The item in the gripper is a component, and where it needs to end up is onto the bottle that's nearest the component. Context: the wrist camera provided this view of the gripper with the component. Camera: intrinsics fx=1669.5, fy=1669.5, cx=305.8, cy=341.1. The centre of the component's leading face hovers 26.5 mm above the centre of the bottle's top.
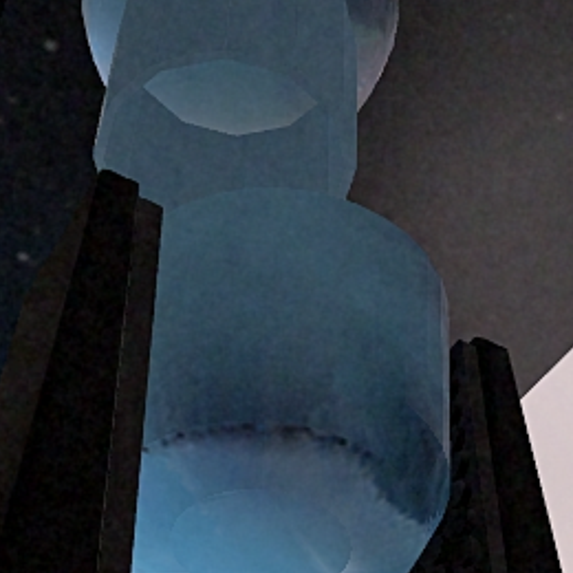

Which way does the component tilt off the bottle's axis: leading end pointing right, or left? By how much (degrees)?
right, 1°
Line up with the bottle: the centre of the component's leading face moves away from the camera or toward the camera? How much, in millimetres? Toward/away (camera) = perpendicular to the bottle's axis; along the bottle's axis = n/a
toward, 2 mm
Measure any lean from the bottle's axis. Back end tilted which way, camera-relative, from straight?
Away from the camera.
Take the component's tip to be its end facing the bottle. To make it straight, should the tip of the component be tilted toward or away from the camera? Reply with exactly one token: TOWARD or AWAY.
AWAY
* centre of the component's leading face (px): [278, 316]
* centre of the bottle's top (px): [224, 164]
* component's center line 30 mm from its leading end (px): [262, 526]
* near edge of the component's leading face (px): [290, 188]
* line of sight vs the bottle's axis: 35°
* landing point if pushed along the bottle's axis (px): [285, 181]
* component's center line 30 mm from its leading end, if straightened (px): [268, 509]
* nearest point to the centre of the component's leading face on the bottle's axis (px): [211, 298]
